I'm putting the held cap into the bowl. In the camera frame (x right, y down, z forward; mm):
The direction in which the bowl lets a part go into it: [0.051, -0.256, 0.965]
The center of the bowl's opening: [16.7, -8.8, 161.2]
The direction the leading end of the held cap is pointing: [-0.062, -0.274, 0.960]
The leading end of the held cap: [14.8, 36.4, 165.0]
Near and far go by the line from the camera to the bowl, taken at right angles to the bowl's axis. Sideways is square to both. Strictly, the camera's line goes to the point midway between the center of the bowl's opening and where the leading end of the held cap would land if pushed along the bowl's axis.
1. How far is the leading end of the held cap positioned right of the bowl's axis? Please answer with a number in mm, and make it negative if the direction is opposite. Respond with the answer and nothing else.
-7.8
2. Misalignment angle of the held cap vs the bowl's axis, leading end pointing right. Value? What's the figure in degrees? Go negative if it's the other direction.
-6
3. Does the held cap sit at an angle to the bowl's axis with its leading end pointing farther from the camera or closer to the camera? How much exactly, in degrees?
2° closer
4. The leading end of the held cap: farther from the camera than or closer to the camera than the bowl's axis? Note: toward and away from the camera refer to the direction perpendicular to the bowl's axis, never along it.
Farther
